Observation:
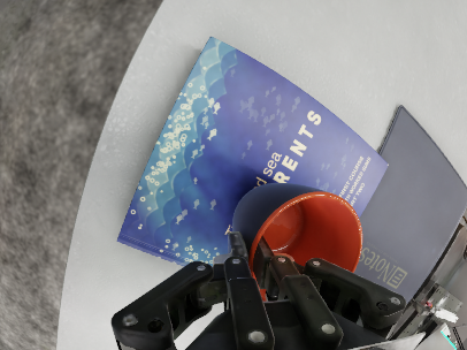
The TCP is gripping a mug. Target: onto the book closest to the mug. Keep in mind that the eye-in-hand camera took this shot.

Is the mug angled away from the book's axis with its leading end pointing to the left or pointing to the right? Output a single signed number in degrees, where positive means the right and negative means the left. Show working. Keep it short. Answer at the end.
Leading end at [268, 220]
50 mm back along its center line: [290, 239]
If it were straight, that would be at [288, 246]
The difference has a component of 0.8 px to the right
At about 1.15 px/mm, that's 0.8 / 1.15 = 0.7 mm
Its tail end leans asin(0.7 / 50) = 1° that way, so its leading end points to the left
=> -1
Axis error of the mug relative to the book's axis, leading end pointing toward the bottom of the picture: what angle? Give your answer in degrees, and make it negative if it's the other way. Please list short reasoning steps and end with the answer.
Leading end at [268, 220]
50 mm back along its center line: [290, 239]
If it were straight, that would be at [288, 246]
The difference has a component of 6.9 px toward the top of the picture
At about 1.14 px/mm, that's 6.9 / 1.14 = 6.1 mm
Its tail end leans asin(6.1 / 50) = 7° that way, so its leading end points toward the bottom of the picture
=> +7
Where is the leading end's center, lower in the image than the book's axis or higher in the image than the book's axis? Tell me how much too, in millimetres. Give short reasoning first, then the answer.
Leading end at [268, 220], book at [271, 197]
Gap along the axis ≈ 9.9 mm
Pushed straight on, it lands at [265, 216]
Its miss has a component of 19.2 px toward the bottom of the picture
Scale that way ≈ 0.96 px/mm
Offset = 19.2 / 0.96 = 20.0 mm
=> 20.0 mm lower
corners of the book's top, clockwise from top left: [210, 35], [390, 164], [298, 304], [115, 241]
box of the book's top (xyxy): [115, 35, 390, 304]
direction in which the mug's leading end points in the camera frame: [-0.09, -0.30, 0.95]
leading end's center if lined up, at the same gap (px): [275, 200]
